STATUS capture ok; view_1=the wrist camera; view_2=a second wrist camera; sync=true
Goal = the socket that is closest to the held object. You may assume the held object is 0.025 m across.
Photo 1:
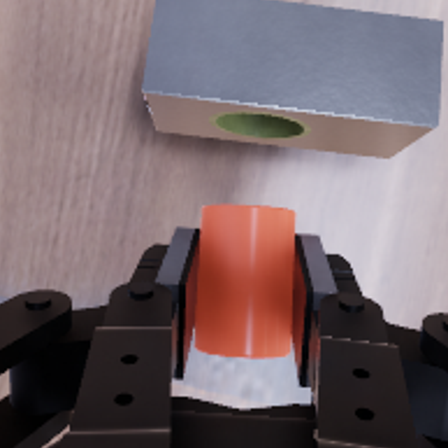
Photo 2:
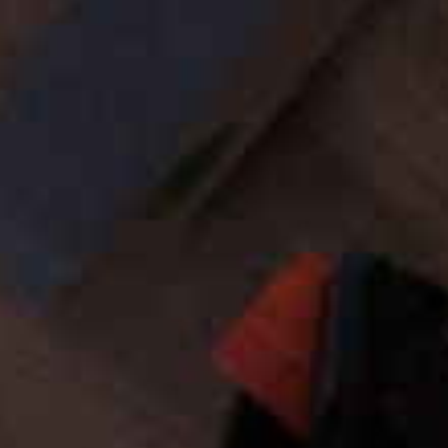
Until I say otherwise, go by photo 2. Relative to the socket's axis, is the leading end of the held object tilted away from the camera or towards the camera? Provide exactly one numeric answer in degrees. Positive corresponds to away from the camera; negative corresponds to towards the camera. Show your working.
If it were straight, the held object would be seen about 85° from end-on
It's seen about 84° from end-on
Its tail end leans 85 - 84 = 1° towards the camera, so its leading end points away from the camera
=> +1
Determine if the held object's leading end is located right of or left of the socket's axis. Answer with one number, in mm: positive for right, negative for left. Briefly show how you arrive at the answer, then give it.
Leading end at (261, 304), socket at (195, 170)
Gap along the axis ≈ 26.5 mm
Pushed straight in, it lands at (152, 193)
Its miss has a component of 46.9 px left
Scale that way ≈ 5.66 px/mm
Offset = 46.9 / 5.66 = 8.3 mm
=> -8.3
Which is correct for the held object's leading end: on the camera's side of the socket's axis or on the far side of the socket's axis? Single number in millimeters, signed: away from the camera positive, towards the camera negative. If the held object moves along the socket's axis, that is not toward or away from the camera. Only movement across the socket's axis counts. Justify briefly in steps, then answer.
Photo 2: leading end at (261, 304), socket at (195, 170)
Photo 1: leading end at (248, 209), socket at (259, 126)
Let g be the gap along the axis, d the offset away from photo 2's camera, and s the offset to the right in photo 2
s ≈ -8.3 mm
In photo 2 it looks 23.6 mm out along the axis: 0.98 g + 0.21 d = 23.6
In photo 1 it looks -0.6 mm across the axis (right is positive): -0.57 d + 0.82 s = -0.6
Solving: g = 26.4 mm, d = -10.9 mm
=> -10.9
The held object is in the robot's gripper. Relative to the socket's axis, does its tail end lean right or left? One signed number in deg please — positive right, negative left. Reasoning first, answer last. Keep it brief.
Leading end at (261, 304)
10 mm back along its center line: (306, 343)
If it were straight, that would be at (304, 346)
The difference has a component of 4.0 px right
At about 6.03 px/mm, that's 4.0 / 6.03 = 0.7 mm
Its tail end leans asin(0.7 / 10) = 4° that way, so its leading end points left
=> +4
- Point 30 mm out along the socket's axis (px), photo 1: (248, 227)
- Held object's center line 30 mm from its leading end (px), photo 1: (243, 327)
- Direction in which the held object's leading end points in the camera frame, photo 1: [0.05, -0.98, 0.18]
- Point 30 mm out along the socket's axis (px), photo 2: (313, 287)
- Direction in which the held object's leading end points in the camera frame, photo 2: [-0.74, -0.60, 0.31]
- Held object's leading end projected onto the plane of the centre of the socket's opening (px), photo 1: (259, 113)
